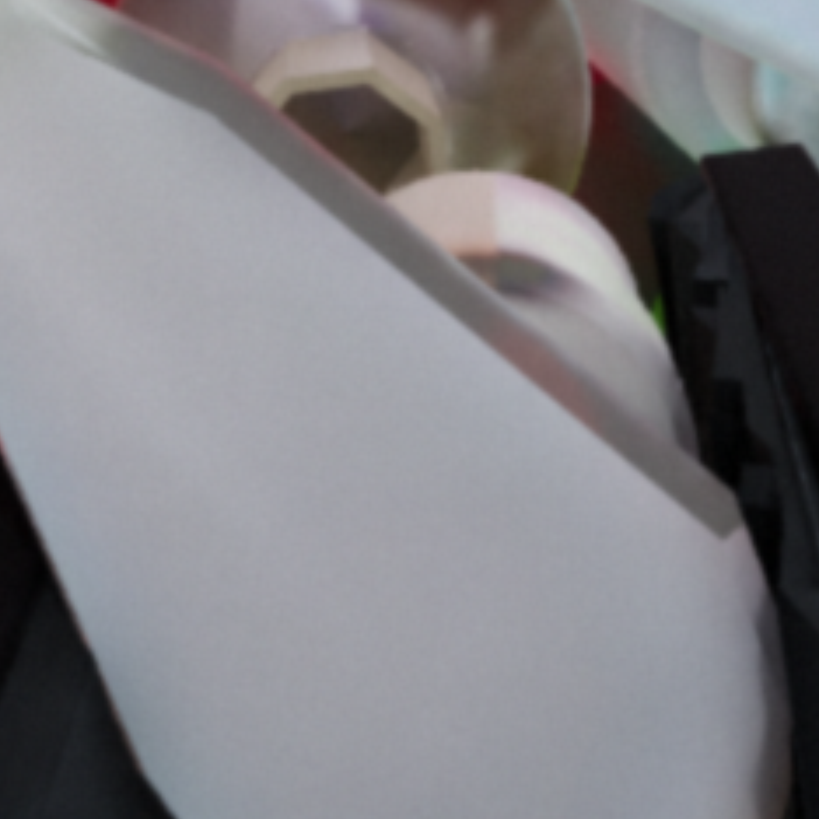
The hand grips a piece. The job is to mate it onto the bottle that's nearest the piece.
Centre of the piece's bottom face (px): [474, 334]
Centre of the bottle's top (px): [341, 175]
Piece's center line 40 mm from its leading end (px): [490, 671]
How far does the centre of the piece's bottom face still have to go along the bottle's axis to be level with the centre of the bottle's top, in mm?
Hard to tell when looking along the axis: probably 15 to 30 mm. A side view would settle it.
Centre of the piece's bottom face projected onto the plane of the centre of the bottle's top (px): [443, 226]
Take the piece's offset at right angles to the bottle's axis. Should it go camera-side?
Yes.
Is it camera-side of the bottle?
No.
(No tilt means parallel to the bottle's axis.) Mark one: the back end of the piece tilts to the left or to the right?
left
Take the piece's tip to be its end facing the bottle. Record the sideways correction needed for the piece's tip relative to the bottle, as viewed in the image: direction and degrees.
Left, 5°
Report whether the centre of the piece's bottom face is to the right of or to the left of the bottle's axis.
Right
